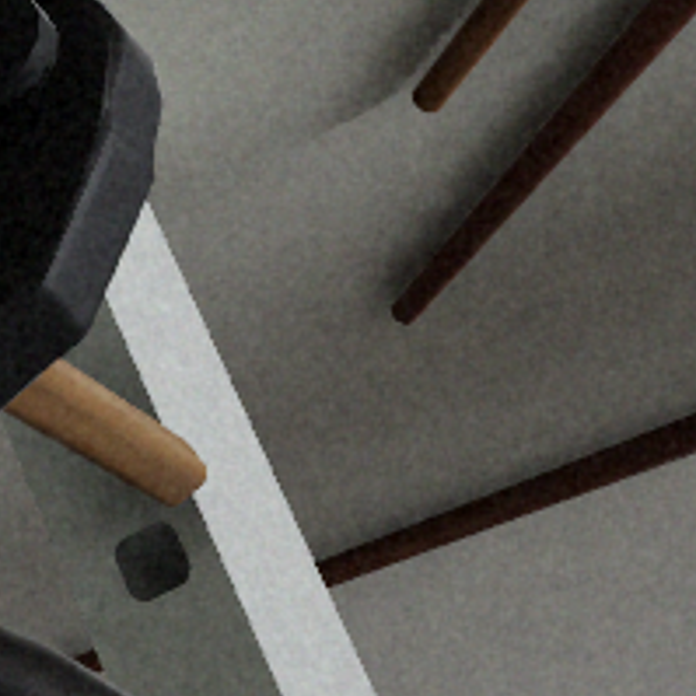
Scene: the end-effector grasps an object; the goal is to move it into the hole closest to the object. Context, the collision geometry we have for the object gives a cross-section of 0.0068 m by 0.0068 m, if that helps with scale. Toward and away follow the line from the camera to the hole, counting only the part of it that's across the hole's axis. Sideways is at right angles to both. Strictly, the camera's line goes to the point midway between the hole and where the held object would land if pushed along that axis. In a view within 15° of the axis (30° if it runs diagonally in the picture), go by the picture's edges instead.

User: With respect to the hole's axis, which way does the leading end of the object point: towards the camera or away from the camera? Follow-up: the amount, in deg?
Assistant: Away, 1 deg
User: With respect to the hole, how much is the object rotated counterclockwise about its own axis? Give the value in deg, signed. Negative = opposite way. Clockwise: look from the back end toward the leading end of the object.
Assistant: 13
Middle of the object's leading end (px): [175, 473]
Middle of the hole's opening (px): [152, 561]
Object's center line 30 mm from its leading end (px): [81, 415]
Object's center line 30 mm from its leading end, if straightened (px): [77, 412]
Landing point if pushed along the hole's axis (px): [187, 480]
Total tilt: 1 deg
